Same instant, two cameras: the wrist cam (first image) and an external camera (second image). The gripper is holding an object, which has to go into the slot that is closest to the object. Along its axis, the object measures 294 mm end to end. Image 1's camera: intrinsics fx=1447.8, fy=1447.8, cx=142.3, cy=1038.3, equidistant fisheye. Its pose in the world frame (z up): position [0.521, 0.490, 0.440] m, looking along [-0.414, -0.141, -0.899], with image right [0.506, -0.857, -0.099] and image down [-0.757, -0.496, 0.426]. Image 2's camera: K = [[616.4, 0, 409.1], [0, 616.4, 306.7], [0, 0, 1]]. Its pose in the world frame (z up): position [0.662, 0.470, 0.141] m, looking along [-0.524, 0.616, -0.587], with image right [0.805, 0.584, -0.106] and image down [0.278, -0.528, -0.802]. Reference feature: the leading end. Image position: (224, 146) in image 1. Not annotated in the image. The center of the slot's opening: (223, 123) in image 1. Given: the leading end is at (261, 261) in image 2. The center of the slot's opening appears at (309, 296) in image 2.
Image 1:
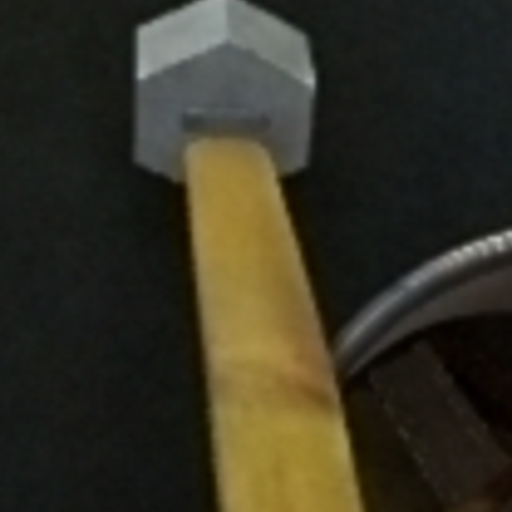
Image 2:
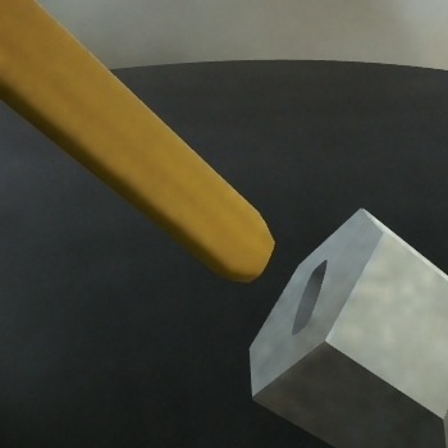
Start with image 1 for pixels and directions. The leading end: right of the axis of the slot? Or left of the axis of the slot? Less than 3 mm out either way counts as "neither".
neither
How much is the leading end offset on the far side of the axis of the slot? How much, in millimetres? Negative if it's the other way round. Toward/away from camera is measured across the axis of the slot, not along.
0
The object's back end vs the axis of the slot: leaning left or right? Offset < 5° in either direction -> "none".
none
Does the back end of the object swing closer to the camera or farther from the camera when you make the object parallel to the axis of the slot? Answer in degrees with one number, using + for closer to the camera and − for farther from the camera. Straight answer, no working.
-8
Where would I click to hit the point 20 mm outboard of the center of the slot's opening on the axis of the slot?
(227, 162)
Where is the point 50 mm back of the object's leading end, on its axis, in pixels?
(239, 233)
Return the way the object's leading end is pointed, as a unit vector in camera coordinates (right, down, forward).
[-0.02, -0.85, 0.53]
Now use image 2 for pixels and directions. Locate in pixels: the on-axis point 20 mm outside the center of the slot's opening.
(230, 242)
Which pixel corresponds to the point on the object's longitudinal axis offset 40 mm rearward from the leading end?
(90, 116)
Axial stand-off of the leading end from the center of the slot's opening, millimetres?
13 mm
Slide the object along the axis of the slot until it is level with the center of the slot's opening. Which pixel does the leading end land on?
(310, 295)
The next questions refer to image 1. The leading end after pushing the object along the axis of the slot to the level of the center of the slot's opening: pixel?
(222, 122)
